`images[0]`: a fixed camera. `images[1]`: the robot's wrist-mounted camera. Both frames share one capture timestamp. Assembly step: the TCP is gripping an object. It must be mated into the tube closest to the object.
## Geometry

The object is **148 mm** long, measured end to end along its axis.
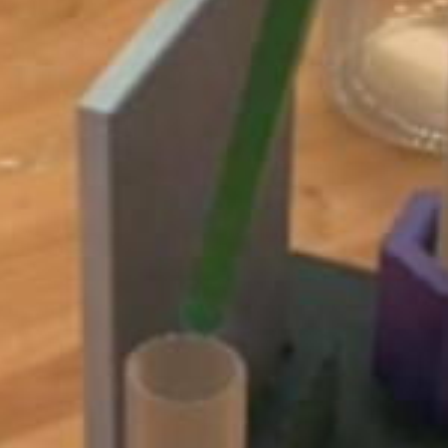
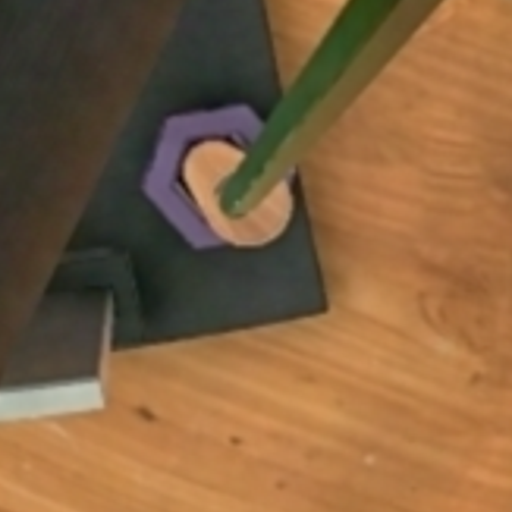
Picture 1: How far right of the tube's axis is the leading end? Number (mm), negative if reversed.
1

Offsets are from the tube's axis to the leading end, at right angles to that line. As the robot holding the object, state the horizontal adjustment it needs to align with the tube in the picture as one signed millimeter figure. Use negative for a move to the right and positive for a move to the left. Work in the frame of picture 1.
+1 mm

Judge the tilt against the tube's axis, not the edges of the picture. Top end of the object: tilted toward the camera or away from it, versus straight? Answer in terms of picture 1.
Toward

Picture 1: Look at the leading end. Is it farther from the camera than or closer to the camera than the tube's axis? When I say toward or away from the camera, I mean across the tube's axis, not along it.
farther

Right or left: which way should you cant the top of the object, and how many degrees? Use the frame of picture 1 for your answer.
Left, 10 degrees

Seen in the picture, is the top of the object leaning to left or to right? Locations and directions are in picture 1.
right

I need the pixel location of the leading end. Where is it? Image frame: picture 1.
[199, 329]

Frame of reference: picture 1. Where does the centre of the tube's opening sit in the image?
[185, 368]

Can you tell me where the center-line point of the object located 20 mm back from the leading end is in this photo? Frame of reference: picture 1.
[237, 194]

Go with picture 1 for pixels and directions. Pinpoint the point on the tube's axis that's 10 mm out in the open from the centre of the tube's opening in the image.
[185, 292]

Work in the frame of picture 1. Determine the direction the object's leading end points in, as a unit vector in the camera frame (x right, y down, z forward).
[-0.28, 0.57, 0.77]

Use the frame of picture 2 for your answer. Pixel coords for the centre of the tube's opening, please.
[248, 203]

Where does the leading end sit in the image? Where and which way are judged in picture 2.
[232, 205]

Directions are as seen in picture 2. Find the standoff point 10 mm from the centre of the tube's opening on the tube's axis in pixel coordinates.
[255, 210]

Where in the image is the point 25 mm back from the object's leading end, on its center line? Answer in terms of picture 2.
[256, 176]

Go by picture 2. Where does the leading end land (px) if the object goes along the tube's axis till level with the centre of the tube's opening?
[230, 203]

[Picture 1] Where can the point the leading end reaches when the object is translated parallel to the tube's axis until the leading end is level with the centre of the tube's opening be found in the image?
[198, 356]

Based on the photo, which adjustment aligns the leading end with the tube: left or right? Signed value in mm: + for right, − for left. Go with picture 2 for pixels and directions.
2
